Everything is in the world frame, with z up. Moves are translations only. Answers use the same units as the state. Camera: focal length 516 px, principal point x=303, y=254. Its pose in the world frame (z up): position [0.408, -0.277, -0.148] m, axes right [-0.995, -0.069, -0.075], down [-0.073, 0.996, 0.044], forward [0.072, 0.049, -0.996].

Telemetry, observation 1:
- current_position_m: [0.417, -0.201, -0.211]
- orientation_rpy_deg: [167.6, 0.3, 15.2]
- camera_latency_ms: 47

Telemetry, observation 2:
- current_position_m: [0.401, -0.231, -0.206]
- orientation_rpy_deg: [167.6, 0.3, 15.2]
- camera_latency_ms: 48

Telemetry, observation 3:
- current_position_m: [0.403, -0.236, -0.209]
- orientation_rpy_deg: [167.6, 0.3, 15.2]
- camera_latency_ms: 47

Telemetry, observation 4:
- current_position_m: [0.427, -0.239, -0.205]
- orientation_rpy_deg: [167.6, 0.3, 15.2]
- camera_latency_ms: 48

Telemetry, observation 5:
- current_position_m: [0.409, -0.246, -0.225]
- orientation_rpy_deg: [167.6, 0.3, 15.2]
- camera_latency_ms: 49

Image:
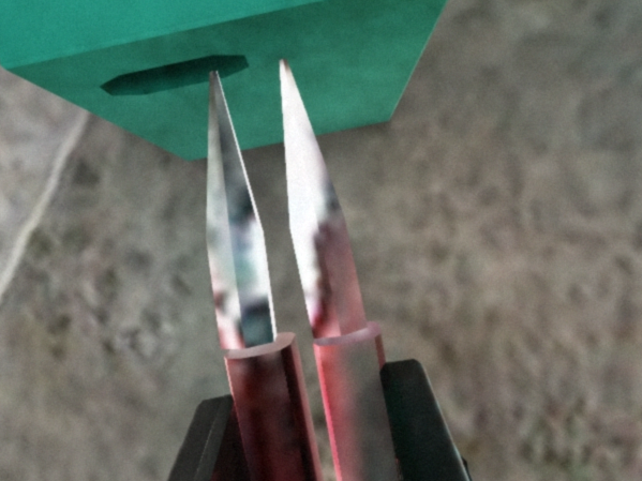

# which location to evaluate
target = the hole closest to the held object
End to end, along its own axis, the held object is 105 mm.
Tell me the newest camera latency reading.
49 ms
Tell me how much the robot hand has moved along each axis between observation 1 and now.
[-0.008, -0.045, -0.014]
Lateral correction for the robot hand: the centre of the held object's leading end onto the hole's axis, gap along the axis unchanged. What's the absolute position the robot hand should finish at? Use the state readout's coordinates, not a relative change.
[0.420, -0.243, -0.225]
